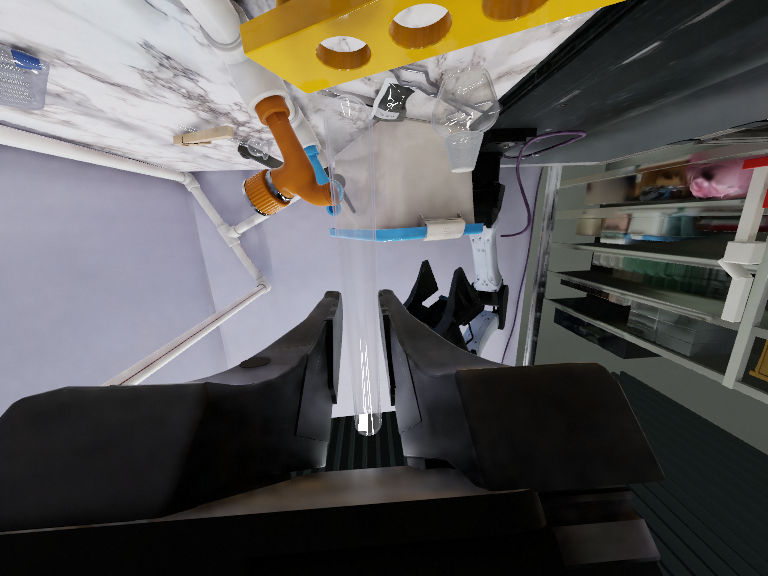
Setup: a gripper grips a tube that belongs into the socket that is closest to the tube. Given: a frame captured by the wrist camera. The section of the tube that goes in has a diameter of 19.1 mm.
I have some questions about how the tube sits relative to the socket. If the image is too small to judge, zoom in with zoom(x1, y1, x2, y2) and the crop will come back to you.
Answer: zoom(170, 0, 490, 320)
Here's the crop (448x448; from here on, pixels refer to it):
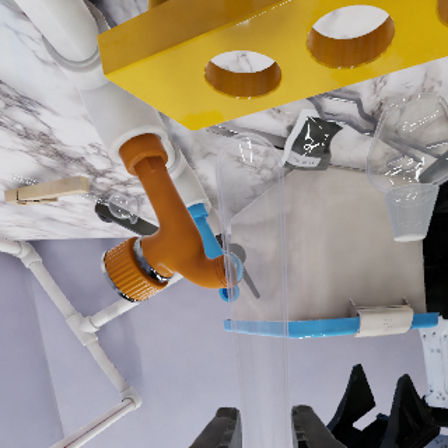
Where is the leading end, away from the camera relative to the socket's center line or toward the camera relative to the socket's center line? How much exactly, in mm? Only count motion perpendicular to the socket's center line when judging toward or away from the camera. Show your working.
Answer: Leading end at (247, 132), socket at (244, 77)
Gap along the axis ≈ 18.3 mm
Pushed straight in, it lands at (241, 53)
Its miss has a component of 24.2 px toward the camera
Scale that way ≈ 2.33 px/mm
Offset = 24.2 / 2.33 = 10.4 mm
Answer: Toward, 10.4 mm
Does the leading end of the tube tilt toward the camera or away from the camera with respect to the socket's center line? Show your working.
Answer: If it were straight, the tube would be seen about 68° from end-on
It's seen about 82° from end-on
Its rear end leans 82 - 68 = 14° away from the camera, so its leading end points toward the camera
Answer: Toward
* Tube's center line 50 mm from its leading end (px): (259, 313)
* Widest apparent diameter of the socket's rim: 76 px
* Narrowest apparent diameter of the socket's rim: 47 px
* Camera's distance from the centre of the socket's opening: 14.4 cm
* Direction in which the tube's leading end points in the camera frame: [-0.01, -0.88, -0.48]
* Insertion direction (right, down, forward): [-0.04, -0.97, -0.24]
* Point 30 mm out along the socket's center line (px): (251, 191)
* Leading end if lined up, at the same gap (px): (248, 148)
